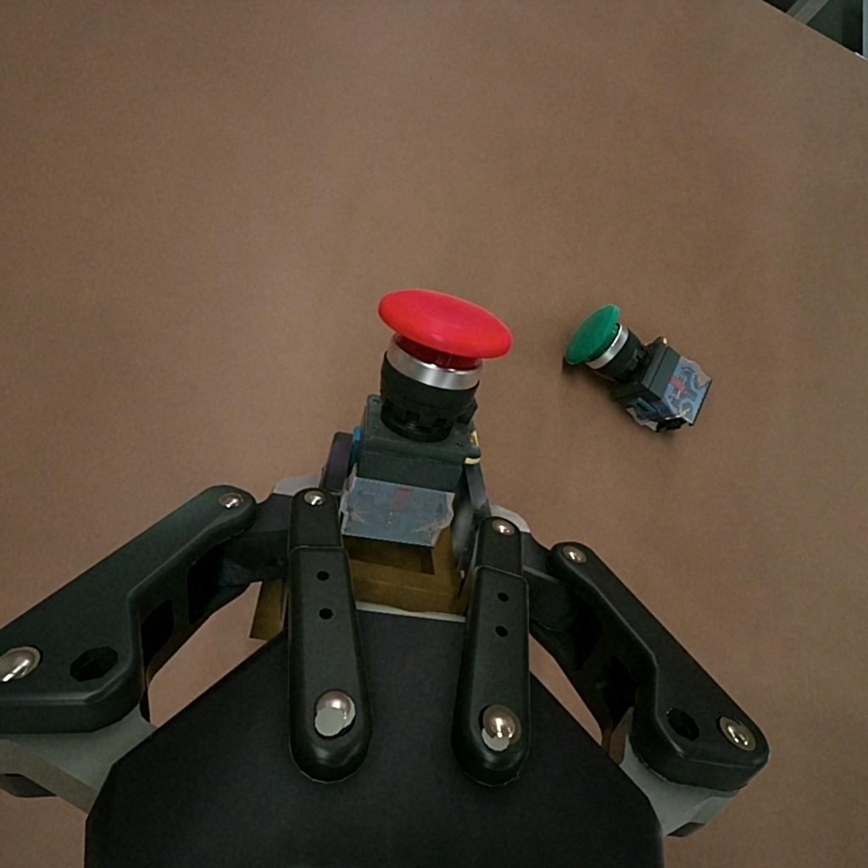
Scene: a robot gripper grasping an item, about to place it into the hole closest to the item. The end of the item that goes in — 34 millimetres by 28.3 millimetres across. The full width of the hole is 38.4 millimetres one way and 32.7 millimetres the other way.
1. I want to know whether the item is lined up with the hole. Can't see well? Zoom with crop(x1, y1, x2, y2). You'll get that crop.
crop(230, 190, 640, 600)
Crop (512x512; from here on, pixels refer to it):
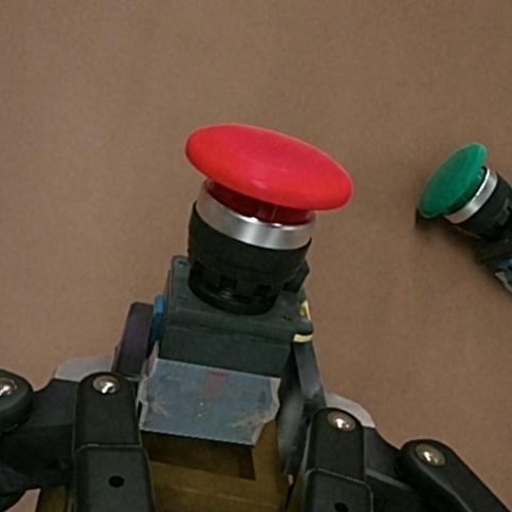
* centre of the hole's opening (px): (187, 432)
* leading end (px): (195, 408)
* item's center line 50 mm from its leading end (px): (241, 260)
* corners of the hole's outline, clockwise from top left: (127, 389), (245, 415), (256, 481), (115, 453)
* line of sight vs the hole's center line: 57.1°
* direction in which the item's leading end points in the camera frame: [-0.28, 0.83, 0.49]
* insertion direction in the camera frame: [-0.30, 0.90, 0.33]
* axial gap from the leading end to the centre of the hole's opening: 0.0066 m
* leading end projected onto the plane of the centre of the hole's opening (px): (189, 427)
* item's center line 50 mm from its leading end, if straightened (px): (246, 249)

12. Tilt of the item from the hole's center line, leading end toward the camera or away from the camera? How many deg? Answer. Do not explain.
away, 10.1°

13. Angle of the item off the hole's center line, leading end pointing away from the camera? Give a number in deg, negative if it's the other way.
10.1

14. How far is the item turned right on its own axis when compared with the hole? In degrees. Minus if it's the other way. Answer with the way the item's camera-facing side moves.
3.0

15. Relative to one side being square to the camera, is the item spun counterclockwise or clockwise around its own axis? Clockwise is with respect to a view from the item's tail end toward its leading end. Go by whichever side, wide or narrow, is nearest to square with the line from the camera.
counterclockwise

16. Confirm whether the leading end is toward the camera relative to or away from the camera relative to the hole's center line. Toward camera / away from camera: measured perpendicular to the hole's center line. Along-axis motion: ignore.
away

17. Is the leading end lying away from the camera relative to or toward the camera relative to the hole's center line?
away

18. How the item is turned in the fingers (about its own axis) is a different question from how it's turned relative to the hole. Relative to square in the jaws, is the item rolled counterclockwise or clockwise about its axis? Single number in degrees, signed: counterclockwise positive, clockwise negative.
3.8
